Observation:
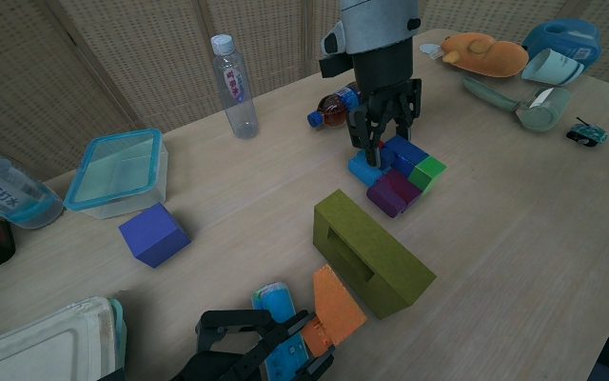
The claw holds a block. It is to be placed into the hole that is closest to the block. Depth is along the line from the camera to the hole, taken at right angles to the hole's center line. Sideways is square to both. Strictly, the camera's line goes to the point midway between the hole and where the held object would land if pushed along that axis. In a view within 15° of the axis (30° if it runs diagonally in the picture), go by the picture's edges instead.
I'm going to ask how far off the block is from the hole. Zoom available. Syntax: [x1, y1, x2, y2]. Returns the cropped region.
[300, 180, 460, 340]
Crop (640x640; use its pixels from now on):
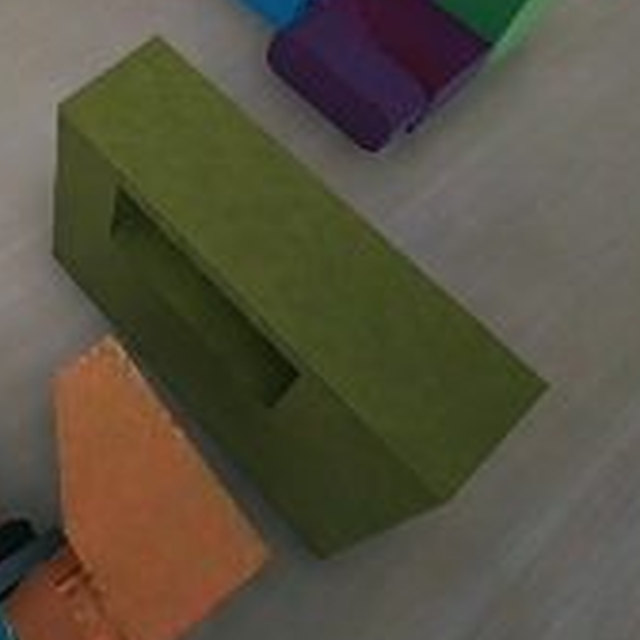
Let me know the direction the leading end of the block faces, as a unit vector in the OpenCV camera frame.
[0.82, -0.53, 0.22]
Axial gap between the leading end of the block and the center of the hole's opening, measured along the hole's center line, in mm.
26.6 mm
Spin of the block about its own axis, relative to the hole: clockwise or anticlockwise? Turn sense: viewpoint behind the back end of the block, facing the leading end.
clockwise
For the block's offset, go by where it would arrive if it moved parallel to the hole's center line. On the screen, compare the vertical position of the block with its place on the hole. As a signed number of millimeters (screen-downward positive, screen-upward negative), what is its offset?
+24.3 mm
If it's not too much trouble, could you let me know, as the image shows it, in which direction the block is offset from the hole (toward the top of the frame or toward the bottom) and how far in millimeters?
Toward the bottom of the frame, 24.3 mm
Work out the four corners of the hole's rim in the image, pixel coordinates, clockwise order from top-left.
(118, 183), (301, 373), (269, 411), (109, 237)
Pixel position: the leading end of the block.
(181, 441)
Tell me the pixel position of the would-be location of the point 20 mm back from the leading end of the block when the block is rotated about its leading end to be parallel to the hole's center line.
(123, 495)
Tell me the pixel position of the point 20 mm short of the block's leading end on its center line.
(119, 491)
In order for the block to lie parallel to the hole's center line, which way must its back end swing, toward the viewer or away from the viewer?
toward
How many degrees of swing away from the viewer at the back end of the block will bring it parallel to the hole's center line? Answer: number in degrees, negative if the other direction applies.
-7.3
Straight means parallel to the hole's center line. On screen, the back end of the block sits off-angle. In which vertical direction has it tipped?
Up
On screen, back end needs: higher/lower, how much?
Lower, 3.5°
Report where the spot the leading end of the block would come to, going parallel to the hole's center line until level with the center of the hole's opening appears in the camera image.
(252, 374)
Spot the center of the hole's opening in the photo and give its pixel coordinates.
(193, 297)
